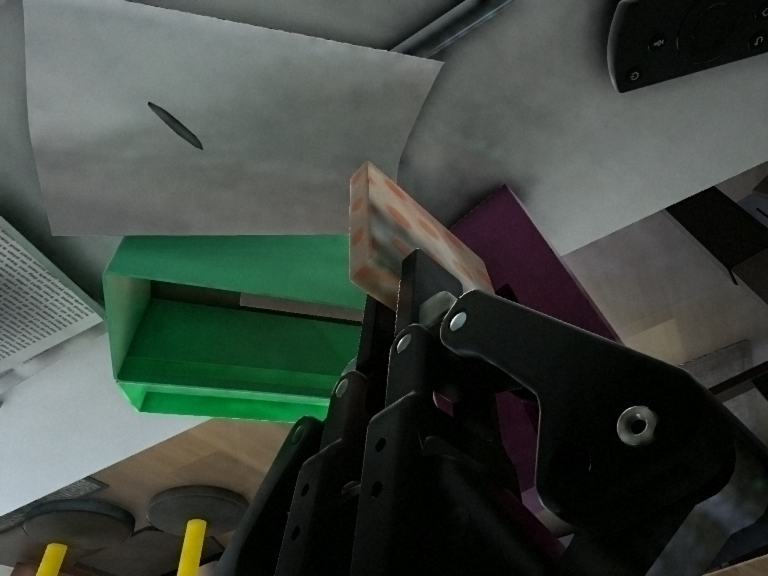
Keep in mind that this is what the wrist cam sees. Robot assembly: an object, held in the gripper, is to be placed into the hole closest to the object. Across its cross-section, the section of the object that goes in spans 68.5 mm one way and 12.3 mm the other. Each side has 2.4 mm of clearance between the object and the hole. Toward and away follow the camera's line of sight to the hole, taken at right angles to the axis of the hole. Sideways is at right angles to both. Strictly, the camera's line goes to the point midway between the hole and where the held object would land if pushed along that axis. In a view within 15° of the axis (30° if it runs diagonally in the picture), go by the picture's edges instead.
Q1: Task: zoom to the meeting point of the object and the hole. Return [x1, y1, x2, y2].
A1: [348, 100, 768, 520]
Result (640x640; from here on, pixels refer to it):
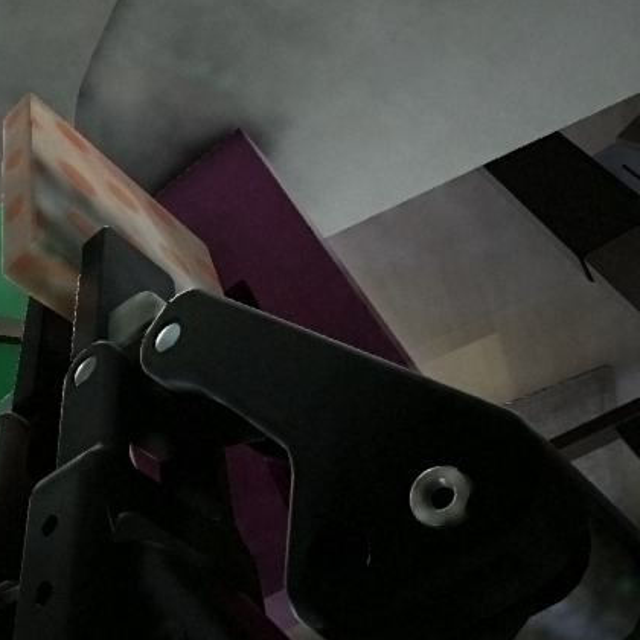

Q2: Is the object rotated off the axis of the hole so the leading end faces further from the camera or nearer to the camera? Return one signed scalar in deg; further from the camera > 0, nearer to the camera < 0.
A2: -5

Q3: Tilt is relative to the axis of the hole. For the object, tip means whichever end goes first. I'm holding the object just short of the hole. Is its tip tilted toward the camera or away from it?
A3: Toward the camera.

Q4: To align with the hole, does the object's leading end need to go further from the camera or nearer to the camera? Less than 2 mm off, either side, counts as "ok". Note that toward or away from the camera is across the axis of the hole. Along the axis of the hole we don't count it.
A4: nearer

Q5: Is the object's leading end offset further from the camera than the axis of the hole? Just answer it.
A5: yes

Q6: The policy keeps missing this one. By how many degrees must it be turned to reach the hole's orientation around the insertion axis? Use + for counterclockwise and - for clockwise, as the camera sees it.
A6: 3°
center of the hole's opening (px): (263, 380)
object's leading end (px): (217, 329)
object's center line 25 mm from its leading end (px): (155, 286)
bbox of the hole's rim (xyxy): [199, 277, 351, 513]
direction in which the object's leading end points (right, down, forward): [0.75, 0.49, 0.45]
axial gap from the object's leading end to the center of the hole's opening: 12 mm
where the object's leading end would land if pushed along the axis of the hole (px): (240, 348)
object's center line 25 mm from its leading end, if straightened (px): (163, 285)
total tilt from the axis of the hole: 6 degrees
